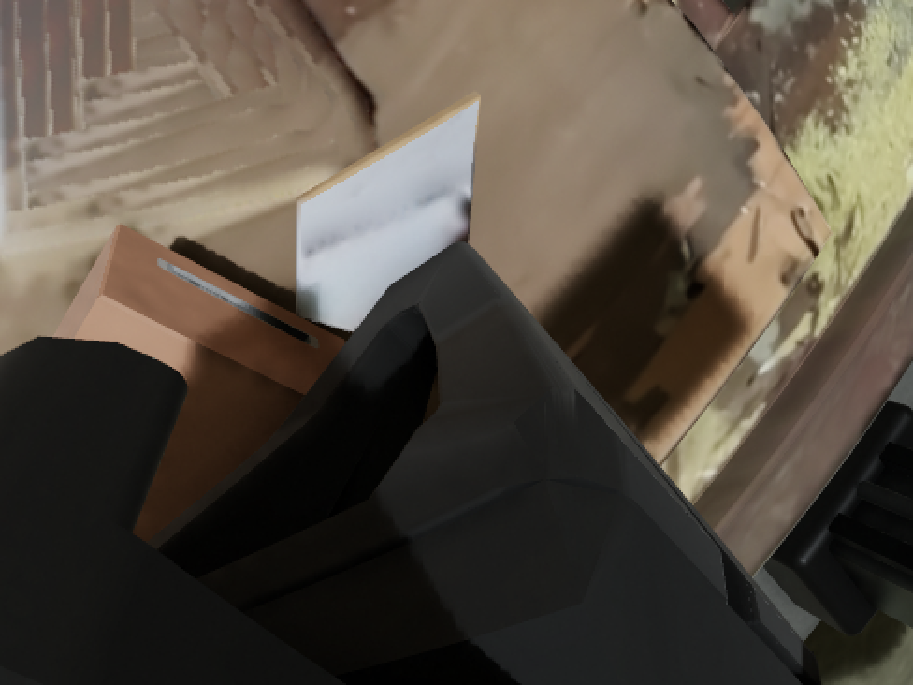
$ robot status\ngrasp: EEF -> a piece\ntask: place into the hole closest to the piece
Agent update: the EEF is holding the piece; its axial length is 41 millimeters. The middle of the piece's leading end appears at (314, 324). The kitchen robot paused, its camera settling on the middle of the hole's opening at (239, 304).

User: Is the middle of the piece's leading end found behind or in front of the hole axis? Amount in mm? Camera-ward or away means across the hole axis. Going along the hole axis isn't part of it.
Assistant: 4.7 mm in front

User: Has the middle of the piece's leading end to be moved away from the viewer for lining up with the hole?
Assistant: yes

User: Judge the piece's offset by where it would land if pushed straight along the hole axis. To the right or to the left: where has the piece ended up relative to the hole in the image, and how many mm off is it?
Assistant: To the right, 11.0 mm
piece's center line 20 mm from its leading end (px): (389, 215)
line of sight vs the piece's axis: 69 degrees
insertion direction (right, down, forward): [-0.52, 0.80, 0.31]
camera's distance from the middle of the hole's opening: 14.6 cm
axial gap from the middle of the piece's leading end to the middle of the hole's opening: 6.2 mm
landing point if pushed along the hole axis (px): (292, 355)
